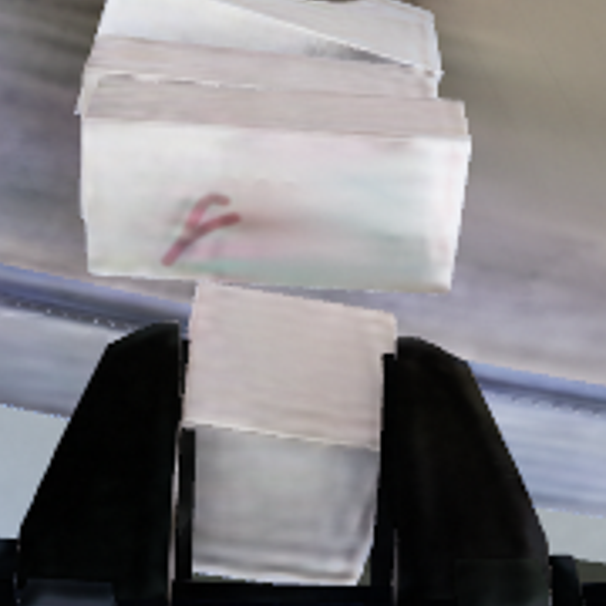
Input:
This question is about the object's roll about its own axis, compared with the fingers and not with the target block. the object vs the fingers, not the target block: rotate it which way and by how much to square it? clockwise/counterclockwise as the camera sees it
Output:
counterclockwise, 9°
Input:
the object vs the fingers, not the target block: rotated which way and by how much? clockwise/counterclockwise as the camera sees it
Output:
clockwise, 9°
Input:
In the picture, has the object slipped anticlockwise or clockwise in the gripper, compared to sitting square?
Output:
clockwise
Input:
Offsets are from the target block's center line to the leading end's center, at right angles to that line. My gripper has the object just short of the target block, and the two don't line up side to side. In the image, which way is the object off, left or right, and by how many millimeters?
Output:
Right, 2.6 mm
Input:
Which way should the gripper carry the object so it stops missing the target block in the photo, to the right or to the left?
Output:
It should carry it to the left.
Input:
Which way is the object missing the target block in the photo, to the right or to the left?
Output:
It's missing it to the right.
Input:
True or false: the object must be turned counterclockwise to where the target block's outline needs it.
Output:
True
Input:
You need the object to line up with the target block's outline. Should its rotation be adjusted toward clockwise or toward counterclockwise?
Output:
It should be adjusted toward counterclockwise.
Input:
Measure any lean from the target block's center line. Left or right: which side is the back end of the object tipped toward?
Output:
Right
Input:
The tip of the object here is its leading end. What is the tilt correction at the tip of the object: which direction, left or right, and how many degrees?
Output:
Right, 2°
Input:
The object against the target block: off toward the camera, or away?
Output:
away
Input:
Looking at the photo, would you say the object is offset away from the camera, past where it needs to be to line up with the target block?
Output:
Yes
